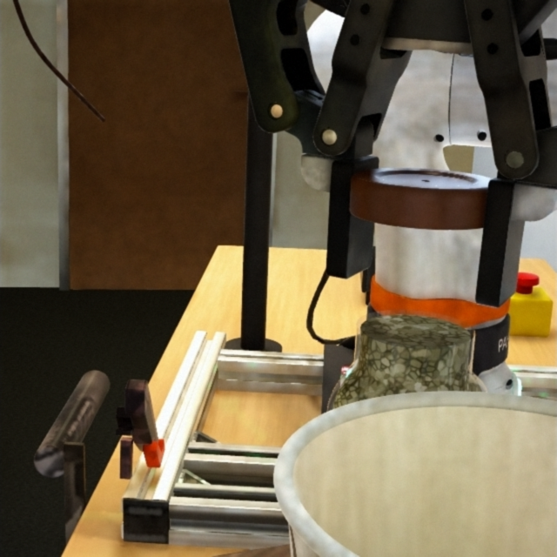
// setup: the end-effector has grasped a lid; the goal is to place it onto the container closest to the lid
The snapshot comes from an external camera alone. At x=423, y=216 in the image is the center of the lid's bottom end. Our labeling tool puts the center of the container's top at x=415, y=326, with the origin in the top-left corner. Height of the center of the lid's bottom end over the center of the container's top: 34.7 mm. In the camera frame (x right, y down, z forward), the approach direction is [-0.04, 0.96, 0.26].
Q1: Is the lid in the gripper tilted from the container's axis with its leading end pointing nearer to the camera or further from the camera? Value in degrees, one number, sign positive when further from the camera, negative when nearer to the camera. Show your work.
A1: Leading end at x=423, y=216
10 mm back along its center line: x=425, y=183
If it were straight, that would be at x=426, y=183
The difference has a component of 0.1 px further from the camera
At about 0.51 px/mm, that's 0.1 / 0.51 = 0.2 mm
Its upper end leans asin(0.2 / 10) = 1° that way, so its leading end points nearer to the camera
Answer: -1
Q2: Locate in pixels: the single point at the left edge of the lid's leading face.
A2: x=349, y=210
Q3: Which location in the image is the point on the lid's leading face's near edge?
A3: x=422, y=229
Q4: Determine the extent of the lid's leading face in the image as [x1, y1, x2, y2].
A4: [349, 203, 498, 230]
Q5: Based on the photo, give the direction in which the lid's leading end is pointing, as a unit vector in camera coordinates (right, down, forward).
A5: [-0.04, 0.97, 0.24]
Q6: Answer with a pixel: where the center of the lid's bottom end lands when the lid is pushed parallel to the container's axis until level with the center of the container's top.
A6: x=414, y=324
